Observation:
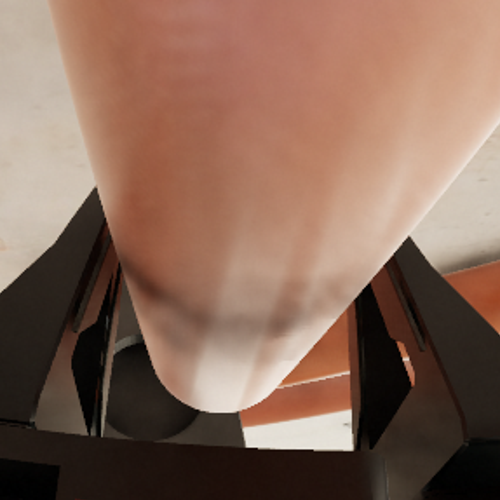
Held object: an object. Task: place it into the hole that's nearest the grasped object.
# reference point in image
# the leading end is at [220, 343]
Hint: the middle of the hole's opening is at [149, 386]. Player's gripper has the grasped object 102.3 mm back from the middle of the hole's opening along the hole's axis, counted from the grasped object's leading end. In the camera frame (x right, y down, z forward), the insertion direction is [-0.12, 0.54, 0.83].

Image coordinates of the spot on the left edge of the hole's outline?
[93, 382]

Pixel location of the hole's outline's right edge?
[205, 388]

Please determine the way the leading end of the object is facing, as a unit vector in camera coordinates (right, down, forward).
[-0.09, 0.43, 0.90]

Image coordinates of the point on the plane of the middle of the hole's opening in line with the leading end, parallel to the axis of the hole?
[207, 400]

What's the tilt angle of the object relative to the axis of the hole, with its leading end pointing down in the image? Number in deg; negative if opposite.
-7

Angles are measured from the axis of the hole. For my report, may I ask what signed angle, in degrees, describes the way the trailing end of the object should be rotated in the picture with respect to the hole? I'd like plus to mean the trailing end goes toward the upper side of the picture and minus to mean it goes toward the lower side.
+7°

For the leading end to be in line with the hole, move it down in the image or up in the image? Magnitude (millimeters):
6.2 mm up

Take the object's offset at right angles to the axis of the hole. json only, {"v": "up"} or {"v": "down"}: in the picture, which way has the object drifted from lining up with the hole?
{"v": "down"}

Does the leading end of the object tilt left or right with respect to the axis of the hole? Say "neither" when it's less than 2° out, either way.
neither
